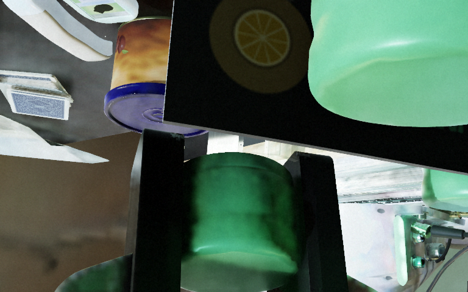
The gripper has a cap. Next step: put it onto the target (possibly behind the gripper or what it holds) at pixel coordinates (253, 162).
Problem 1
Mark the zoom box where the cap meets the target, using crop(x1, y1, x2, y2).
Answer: crop(100, 22, 370, 292)
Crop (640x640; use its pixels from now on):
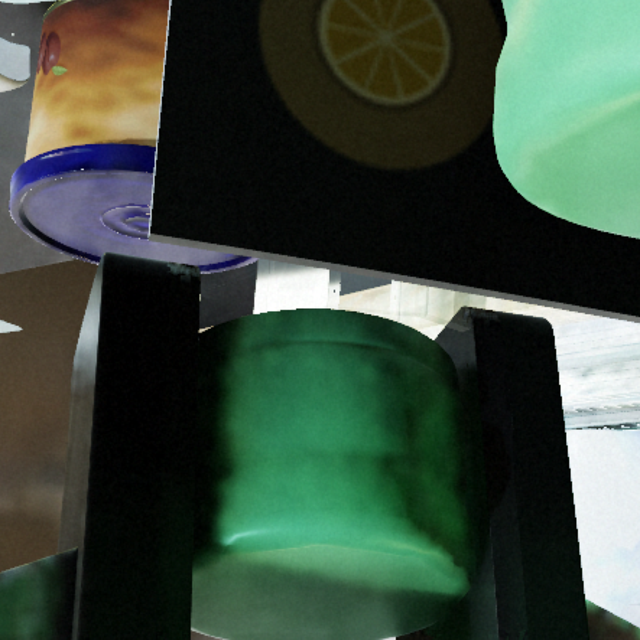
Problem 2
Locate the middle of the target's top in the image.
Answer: (364, 333)
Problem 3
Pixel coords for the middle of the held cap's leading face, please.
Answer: (307, 386)
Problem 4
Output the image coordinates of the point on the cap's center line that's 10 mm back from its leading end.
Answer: (310, 496)
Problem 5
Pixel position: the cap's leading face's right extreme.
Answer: (457, 385)
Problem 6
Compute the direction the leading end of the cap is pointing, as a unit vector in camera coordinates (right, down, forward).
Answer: [-0.02, -0.84, 0.55]
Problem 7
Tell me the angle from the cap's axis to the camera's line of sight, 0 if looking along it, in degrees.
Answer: 61 degrees
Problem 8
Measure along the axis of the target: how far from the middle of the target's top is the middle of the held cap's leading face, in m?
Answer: 0.0048 m
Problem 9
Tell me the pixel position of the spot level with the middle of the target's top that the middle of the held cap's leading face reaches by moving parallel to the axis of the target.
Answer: (311, 330)
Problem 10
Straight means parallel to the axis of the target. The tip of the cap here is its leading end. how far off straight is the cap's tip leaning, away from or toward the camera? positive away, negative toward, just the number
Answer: +20°
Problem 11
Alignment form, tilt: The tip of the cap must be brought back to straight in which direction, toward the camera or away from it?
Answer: The tip must be brought back 20° toward the camera.
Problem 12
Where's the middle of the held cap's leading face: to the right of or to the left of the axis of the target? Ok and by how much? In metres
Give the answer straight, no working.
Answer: Left, 0.0045 m
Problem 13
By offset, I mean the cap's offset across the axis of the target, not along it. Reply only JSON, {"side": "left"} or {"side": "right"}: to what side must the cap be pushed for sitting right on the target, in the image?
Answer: {"side": "right"}
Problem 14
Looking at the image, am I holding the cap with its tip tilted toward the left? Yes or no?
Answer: Yes
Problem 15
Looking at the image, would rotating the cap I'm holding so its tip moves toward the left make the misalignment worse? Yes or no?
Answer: Yes
